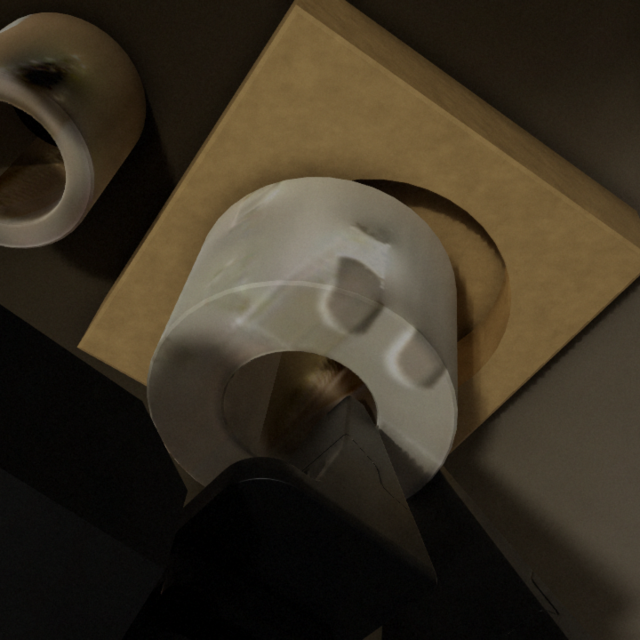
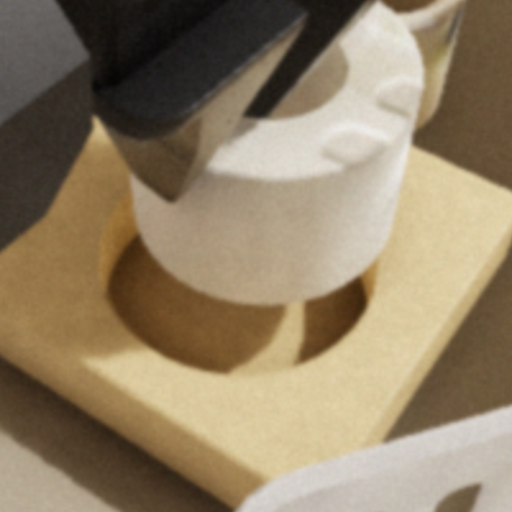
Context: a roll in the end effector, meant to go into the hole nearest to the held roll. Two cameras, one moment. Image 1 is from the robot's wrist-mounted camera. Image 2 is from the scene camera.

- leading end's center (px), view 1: x=324, y=296
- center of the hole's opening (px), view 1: x=373, y=303
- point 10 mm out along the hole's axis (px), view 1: x=371, y=326
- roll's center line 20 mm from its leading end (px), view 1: x=314, y=347
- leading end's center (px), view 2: x=262, y=198
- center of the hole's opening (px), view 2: x=236, y=253
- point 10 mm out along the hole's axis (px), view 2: x=238, y=227
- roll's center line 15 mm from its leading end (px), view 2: x=264, y=154
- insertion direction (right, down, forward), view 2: [0.06, 0.57, 0.82]
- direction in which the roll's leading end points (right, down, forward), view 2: [0.07, 0.57, 0.82]
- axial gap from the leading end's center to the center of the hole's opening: 7 mm
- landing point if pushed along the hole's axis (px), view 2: x=260, y=217
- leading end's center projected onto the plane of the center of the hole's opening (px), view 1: x=328, y=280

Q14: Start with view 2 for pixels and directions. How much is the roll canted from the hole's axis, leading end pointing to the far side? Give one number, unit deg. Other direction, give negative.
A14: -1

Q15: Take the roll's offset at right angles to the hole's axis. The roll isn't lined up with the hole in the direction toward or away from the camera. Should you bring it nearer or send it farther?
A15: Nearer

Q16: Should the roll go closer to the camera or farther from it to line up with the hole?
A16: Closer
